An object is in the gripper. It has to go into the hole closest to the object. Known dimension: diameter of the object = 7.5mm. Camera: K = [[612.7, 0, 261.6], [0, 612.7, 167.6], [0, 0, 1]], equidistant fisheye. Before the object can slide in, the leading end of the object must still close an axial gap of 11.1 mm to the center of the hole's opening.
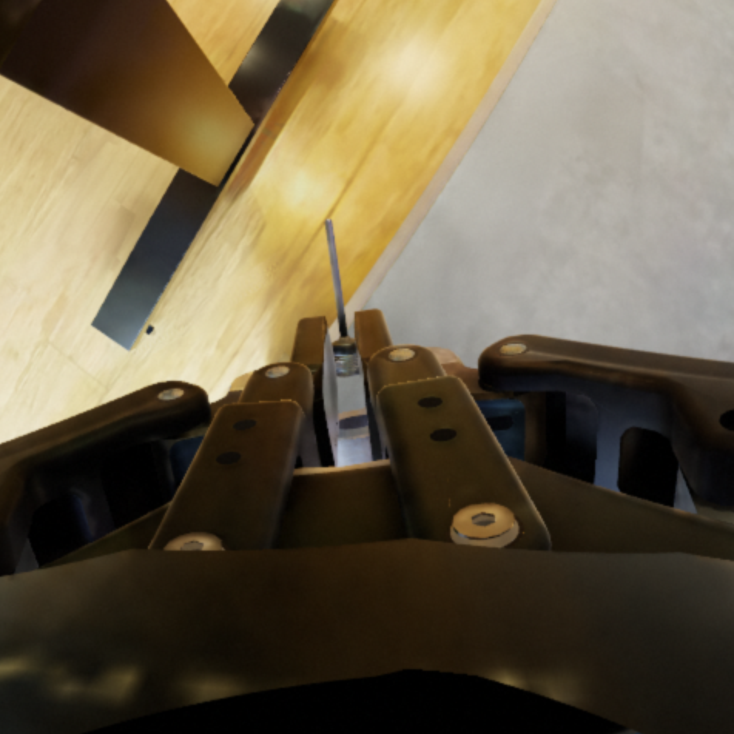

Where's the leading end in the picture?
[348, 373]
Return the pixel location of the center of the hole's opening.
[356, 421]
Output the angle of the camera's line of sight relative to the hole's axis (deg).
74
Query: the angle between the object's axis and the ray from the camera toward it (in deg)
76
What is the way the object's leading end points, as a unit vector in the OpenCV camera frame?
[0.14, 0.98, -0.11]
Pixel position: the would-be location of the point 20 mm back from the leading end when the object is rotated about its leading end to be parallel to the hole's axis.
[336, 293]
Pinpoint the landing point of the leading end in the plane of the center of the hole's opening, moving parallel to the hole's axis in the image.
[355, 416]
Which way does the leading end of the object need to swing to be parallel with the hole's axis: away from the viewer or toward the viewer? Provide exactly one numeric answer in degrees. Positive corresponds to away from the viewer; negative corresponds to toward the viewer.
-3
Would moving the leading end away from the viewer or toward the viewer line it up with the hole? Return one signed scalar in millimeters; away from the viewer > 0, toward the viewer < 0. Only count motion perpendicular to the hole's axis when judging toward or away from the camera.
-5
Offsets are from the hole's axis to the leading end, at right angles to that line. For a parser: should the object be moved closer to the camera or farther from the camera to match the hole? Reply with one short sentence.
It should be moved closer to the camera.
